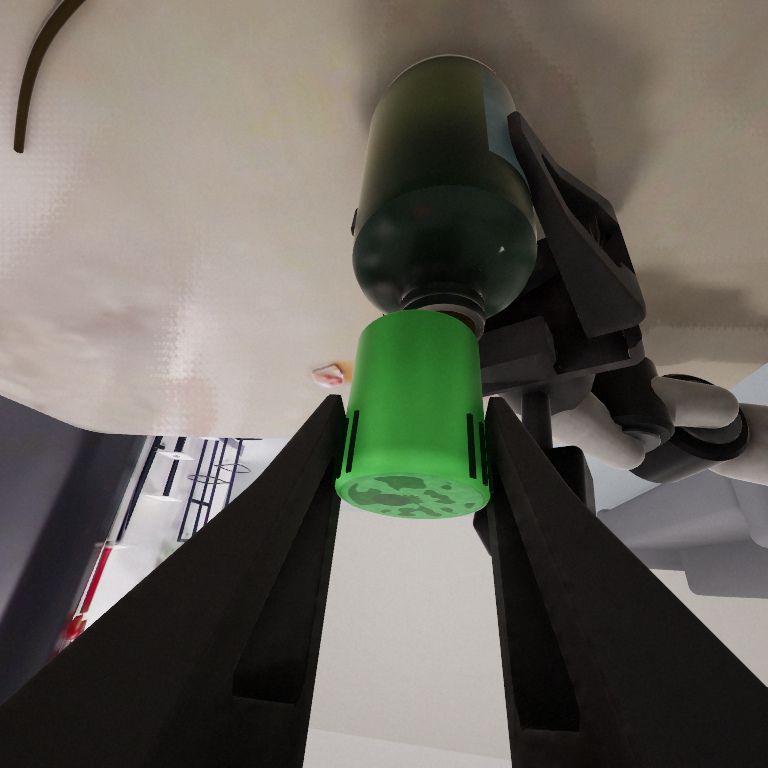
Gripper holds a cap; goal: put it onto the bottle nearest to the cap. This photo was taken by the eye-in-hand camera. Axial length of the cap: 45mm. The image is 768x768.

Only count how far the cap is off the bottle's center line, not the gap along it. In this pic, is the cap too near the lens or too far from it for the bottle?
Too far
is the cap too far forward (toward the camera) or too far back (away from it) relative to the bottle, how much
too far back, 3 mm
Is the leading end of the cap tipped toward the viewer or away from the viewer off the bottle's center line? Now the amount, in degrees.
Away, 6.7 degrees
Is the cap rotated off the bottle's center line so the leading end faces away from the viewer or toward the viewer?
Away
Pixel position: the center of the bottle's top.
(441,333)
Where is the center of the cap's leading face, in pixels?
(417,352)
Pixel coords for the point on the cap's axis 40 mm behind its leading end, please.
(411,478)
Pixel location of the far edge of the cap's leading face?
(417,385)
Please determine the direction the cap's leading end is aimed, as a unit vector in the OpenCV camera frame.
[0.08, -0.82, 0.56]
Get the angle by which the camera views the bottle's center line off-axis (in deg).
54.5 degrees
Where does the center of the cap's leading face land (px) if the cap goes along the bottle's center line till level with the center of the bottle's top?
(417,338)
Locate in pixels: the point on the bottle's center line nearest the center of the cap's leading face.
(441,347)
